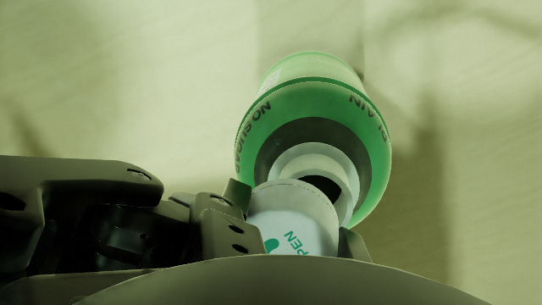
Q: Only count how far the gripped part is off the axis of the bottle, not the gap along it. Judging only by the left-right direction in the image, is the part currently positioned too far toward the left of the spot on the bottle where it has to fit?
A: Yes
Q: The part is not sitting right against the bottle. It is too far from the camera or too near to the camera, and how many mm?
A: Too far from the camera, by 2 mm.
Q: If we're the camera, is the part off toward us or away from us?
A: away from us
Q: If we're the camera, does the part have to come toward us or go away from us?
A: toward us
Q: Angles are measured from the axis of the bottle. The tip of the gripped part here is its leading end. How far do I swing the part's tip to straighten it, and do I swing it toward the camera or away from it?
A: 5°, away from the camera
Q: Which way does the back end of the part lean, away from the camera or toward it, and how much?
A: Away from the camera, 5 degrees.
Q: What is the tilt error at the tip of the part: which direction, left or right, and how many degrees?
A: Right, 2°
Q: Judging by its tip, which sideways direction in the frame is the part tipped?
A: Right
